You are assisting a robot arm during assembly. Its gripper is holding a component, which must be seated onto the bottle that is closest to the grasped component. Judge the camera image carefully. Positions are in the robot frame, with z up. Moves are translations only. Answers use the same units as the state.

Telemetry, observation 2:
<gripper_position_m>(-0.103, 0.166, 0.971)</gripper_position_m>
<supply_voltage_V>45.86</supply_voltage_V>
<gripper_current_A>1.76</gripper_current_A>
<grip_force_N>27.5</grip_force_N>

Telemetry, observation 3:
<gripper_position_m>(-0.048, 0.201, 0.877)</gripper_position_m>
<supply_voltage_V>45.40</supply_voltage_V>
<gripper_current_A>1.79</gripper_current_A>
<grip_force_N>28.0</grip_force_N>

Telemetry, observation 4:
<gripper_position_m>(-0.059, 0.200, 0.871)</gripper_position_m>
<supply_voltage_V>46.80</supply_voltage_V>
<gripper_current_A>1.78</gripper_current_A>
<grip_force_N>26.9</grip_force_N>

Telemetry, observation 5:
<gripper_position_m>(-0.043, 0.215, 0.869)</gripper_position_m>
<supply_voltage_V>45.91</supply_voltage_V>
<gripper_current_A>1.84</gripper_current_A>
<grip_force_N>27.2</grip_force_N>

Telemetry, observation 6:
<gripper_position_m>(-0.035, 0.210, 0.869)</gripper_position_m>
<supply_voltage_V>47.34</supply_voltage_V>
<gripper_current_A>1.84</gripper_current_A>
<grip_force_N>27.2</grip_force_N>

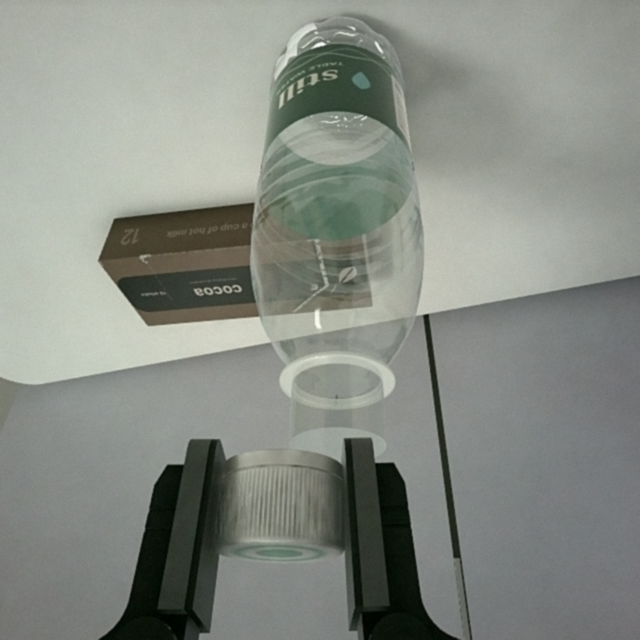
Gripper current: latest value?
1.84 A
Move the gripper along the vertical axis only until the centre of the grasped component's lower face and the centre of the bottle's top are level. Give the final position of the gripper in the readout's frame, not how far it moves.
(-0.035, 0.210, 0.863)
